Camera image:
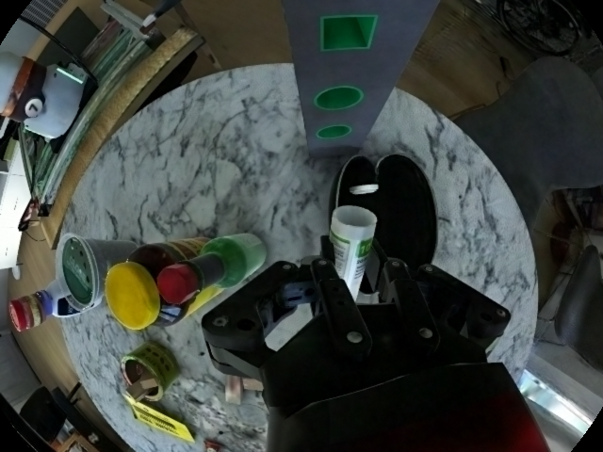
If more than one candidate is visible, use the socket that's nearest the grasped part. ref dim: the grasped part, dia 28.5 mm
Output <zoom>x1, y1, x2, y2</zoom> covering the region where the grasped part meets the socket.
<zoom>160, 30, 440, 310</zoom>
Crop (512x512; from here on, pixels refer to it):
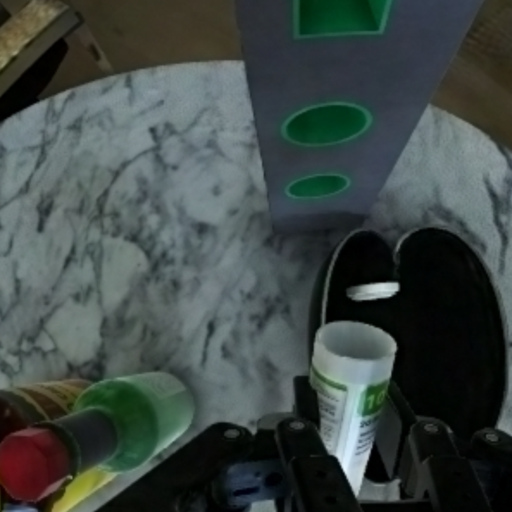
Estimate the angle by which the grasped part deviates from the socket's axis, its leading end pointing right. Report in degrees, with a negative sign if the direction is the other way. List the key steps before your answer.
Leading end at (356, 339)
50 mm back along its center line: (335, 448)
If it were straight, that would be at (372, 480)
The difference has a component of 36.3 px left
At about 2.63 px/mm, that's 36.3 / 2.63 = 13.8 mm
Its back end leans asin(13.8 / 50) = 16° that way, so its leading end points right
Answer: 16
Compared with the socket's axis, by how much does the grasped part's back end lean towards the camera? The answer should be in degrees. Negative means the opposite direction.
-28
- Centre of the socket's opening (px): (326, 125)
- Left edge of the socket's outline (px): (286, 133)
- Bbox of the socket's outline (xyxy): [286, 105, 366, 143]
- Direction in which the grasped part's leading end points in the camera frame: [0.05, -0.85, -0.52]
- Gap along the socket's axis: 79.6 mm
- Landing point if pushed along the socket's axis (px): (320, 127)
